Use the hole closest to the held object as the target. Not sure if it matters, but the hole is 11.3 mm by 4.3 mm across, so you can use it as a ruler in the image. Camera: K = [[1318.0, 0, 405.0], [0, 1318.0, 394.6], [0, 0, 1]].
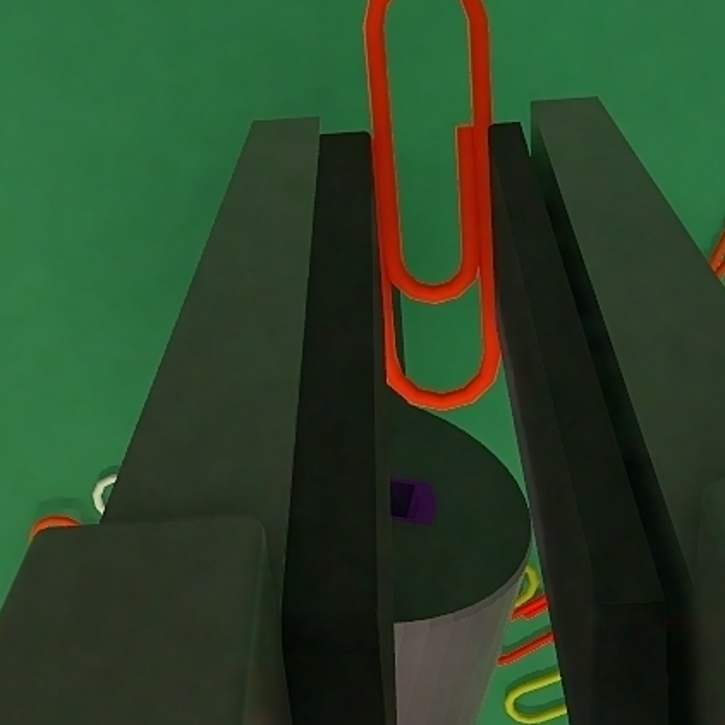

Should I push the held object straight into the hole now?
No. Swing the held object's back end 16° right and 11° to the near side, pivoting on its leading end. Roll it 6° counterclockwise, as seen from its back end. Move the held object 5 mm left and 8 mm to the far side. Then guide it straight in.

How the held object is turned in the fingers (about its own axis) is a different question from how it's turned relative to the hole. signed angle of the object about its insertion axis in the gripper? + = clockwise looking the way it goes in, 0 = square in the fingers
+7°

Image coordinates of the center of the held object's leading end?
(443,410)

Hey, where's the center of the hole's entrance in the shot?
(345,491)

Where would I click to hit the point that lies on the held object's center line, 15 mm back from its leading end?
(428,180)

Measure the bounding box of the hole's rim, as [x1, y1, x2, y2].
[268, 462, 420, 520]

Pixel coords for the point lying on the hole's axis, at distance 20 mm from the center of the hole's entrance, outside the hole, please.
(393,254)

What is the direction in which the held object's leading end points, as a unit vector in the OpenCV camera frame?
[0.07, 0.93, 0.35]

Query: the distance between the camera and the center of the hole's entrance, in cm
9.9 cm

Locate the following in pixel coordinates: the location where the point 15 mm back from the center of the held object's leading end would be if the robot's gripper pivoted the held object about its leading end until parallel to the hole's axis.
(493,199)

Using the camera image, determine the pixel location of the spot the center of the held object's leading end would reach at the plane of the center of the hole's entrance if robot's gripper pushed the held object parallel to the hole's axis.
(404,570)
